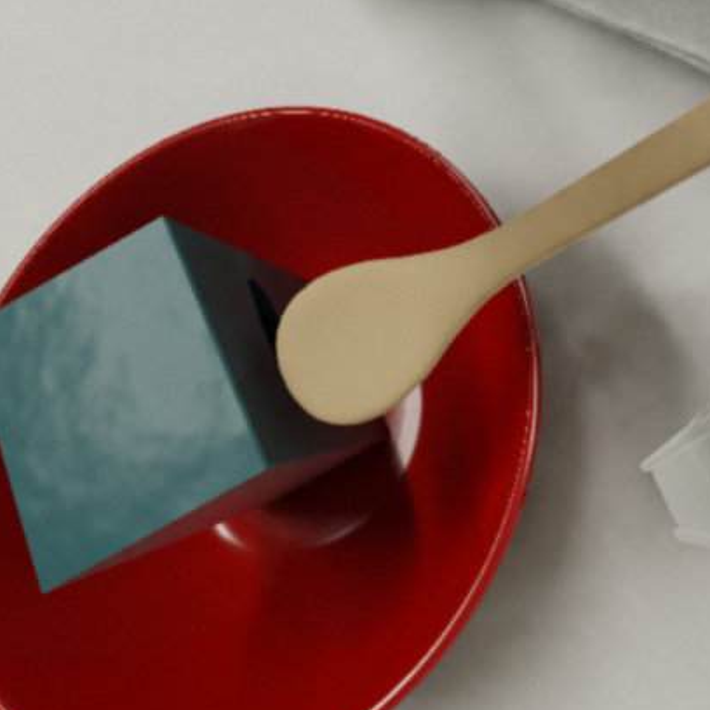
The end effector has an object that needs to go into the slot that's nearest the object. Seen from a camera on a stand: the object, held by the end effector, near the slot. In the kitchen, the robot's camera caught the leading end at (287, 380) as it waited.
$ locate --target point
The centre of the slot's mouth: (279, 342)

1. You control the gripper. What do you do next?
Move the object 8 mm toward the top of the picture and 23 mm to the far side. Then slide it straight in.
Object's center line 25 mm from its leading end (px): (398, 315)
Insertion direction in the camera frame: [-0.87, 0.49, 0.02]
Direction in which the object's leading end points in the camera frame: [-0.86, 0.51, 0.03]
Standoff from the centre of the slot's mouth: 6 mm
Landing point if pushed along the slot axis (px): (259, 396)
